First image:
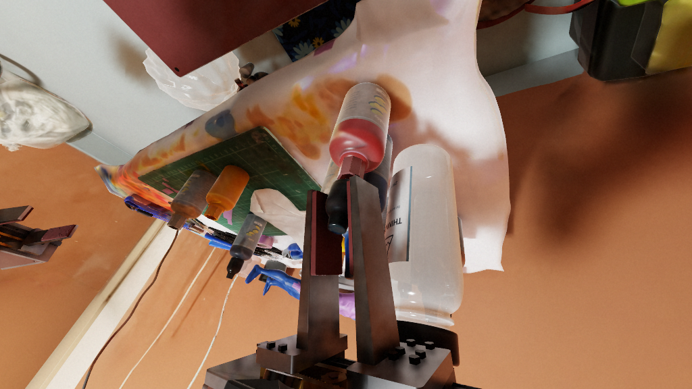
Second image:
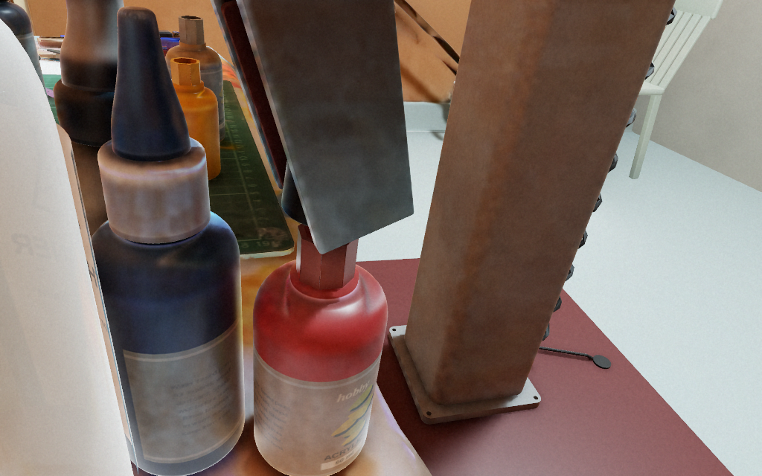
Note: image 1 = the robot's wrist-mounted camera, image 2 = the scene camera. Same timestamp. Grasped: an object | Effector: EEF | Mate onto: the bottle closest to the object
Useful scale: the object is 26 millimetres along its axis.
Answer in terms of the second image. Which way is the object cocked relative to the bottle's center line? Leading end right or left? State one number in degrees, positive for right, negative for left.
-5
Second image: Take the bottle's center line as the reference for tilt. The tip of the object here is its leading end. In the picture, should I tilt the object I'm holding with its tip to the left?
No
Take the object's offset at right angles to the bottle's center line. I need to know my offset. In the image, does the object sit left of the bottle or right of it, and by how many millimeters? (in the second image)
Left of it, 1.8 mm
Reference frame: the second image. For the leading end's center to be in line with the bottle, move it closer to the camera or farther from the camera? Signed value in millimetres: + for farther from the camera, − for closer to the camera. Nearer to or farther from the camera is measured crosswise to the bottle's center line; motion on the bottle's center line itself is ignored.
-0.4
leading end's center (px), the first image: (347, 190)
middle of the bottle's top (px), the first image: (349, 180)
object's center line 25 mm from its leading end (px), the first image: (337, 227)
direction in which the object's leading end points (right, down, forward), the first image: [0.20, -0.76, 0.61]
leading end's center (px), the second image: (322, 209)
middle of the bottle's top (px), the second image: (328, 230)
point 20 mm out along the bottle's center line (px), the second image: (334, 152)
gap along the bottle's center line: 5.5 mm
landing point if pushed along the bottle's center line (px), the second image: (320, 229)
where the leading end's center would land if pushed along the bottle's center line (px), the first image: (349, 182)
